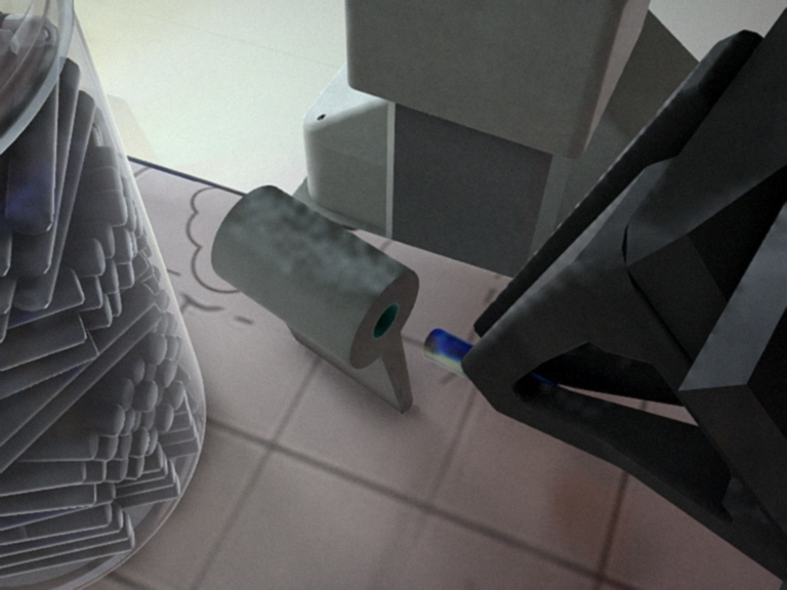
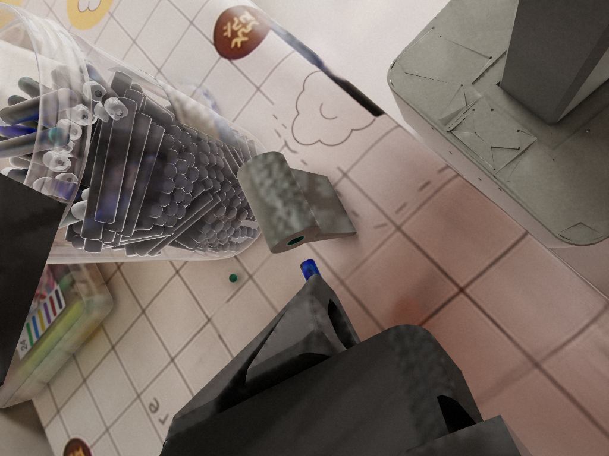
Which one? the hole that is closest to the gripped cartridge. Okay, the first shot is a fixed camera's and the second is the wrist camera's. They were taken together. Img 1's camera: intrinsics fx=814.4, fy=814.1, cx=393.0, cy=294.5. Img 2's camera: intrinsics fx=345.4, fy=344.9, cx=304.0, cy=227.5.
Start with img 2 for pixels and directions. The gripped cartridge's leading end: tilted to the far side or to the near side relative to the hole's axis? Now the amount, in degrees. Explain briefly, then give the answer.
If it were straight, the gripped cartridge would be seen about 80° from end-on
It's seen about 71° from end-on
Its tail end leans 80 - 71 = 9° to the near side, so its leading end points to the far side
Answer: Far side, 9°
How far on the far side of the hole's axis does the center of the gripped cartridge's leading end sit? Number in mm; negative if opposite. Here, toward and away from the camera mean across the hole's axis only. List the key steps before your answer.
Img 2: leading end at (306, 262), hole at (295, 240)
Img 1: leading end at (430, 342), hole at (385, 321)
Let g be the gap along the axis, d the offset away from img 2's camera, and s the offset to the right in img 2
s ≈ -0.1 mm
In img 2 it looks 11.2 mm out along the axis: 0.97 g + 0.24 d = 11.2
In img 1 it looks -1.5 mm across the axis (down is positive): 0.78 d - 0.63 s = -1.5
Solving: g = 12.0 mm, d = -2.0 mm
Answer: -2.0
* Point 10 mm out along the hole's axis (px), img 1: (420, 343)
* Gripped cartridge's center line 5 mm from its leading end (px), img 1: (448, 351)
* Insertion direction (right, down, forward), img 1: [-0.79, -0.50, 0.35]
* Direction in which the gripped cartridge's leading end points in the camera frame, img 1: [-0.81, -0.38, 0.44]
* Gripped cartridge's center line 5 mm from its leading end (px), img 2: (310, 271)
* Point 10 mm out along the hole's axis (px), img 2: (304, 259)
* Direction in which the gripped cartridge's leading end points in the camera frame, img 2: [-0.40, -0.82, 0.41]
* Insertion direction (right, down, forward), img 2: [-0.42, -0.87, 0.27]
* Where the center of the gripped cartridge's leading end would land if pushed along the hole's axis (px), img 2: (295, 239)
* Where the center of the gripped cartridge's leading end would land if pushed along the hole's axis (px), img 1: (387, 314)
